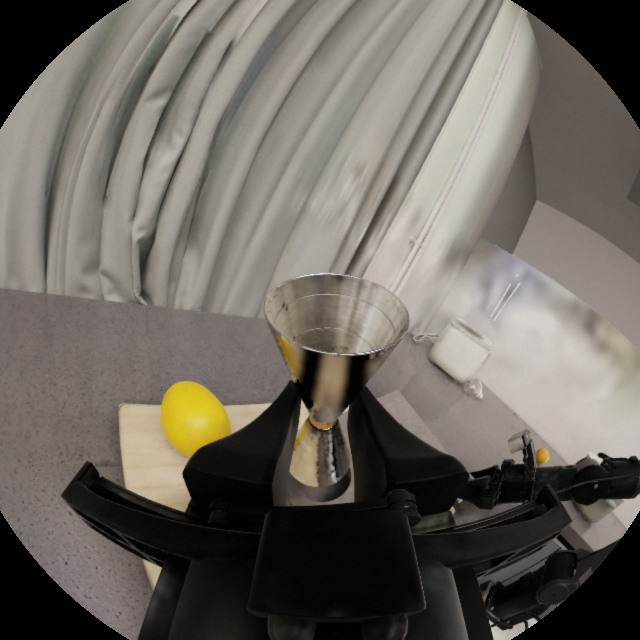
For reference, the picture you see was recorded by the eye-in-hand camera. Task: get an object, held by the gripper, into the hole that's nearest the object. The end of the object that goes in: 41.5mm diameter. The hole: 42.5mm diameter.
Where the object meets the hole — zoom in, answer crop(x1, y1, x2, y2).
crop(160, 300, 430, 570)
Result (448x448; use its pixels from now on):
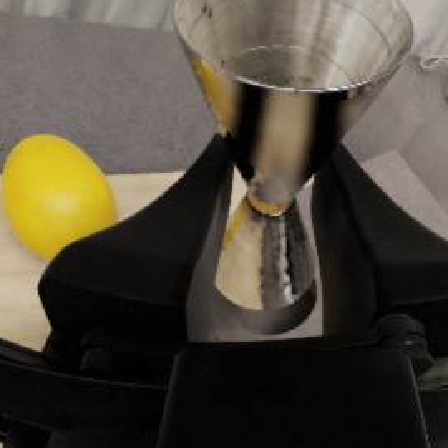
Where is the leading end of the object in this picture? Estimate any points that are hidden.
(262, 260)
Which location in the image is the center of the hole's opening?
(270, 292)
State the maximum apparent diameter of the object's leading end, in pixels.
108 px
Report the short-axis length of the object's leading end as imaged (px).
94 px
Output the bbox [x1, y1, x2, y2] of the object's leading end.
[208, 216, 315, 310]
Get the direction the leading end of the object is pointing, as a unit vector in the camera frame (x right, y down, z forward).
[-0.06, 0.81, 0.58]
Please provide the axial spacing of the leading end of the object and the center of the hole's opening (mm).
39.1 mm
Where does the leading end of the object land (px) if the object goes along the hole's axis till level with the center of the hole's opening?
(275, 294)
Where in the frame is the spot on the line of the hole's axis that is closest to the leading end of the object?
(257, 259)
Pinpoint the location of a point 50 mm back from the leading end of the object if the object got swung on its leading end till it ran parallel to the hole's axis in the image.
(236, 191)
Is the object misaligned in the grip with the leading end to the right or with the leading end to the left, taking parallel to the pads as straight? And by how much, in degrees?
0°
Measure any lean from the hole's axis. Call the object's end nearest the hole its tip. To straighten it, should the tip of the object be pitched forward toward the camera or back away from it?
The tip should be pitched forward toward the camera.
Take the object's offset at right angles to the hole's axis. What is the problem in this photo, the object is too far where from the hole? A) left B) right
B
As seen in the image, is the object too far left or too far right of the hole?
Too far right
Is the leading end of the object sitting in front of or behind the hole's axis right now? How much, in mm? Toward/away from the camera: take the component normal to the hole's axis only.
in front, 1.4 mm
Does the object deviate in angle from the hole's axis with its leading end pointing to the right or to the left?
left
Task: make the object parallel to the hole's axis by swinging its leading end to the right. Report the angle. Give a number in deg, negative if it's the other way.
11
